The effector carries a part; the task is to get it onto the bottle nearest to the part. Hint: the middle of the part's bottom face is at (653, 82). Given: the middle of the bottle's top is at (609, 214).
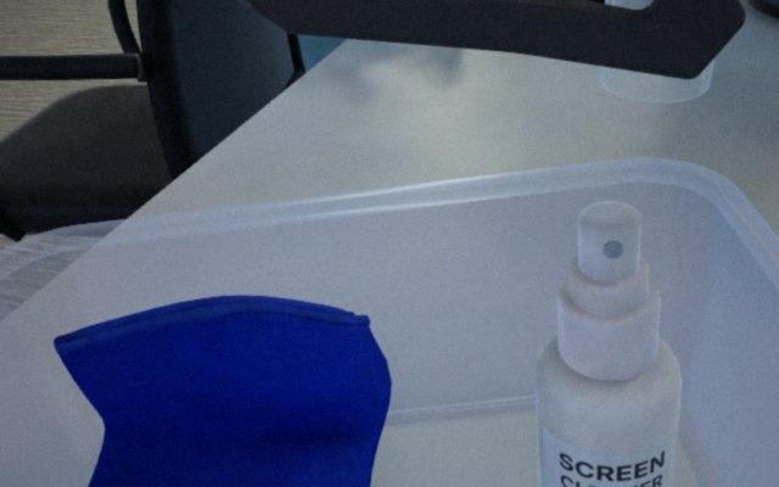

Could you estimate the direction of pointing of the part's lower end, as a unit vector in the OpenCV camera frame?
[0.06, 0.83, 0.56]
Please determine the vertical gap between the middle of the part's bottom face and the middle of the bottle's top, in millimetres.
30.6
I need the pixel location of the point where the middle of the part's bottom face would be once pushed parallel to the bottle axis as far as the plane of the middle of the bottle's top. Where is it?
(646, 213)
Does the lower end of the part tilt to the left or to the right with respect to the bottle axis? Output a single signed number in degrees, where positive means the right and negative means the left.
-4
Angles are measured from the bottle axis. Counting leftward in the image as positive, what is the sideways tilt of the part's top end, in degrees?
-4°
